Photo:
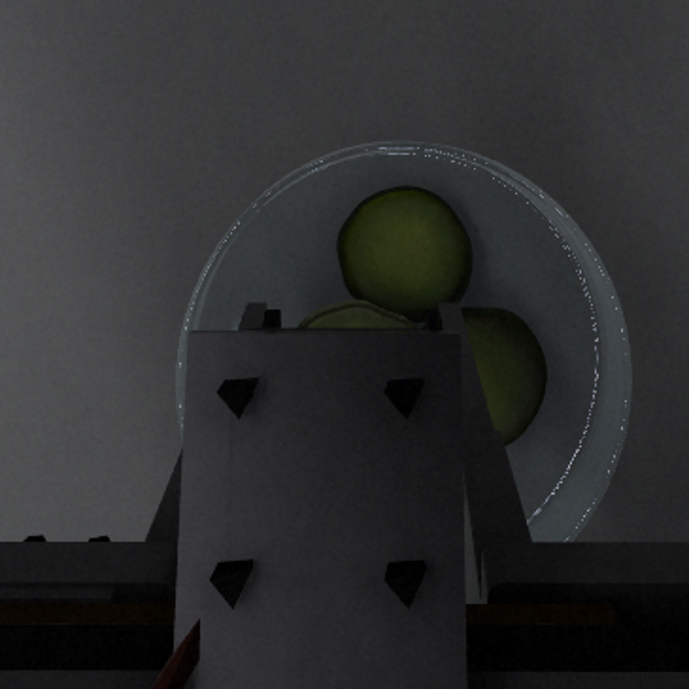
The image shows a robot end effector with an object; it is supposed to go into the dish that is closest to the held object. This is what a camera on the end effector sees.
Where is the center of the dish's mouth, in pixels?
[407, 374]
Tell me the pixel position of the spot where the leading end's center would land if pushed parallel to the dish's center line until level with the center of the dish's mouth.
[352, 370]
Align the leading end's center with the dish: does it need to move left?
No
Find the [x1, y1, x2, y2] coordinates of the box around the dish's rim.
[184, 150, 624, 614]
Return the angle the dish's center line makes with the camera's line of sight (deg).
15 degrees
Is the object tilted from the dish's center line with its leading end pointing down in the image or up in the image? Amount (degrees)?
Down, 1 degree
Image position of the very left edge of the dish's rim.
[183, 378]
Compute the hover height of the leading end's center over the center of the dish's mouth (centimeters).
0.23 cm
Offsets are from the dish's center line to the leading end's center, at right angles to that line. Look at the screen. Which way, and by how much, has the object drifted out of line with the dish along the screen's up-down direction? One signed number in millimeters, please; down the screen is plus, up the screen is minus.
-1.1 mm
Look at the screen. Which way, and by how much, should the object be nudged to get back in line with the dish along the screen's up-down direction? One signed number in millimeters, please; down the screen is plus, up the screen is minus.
+1.1 mm
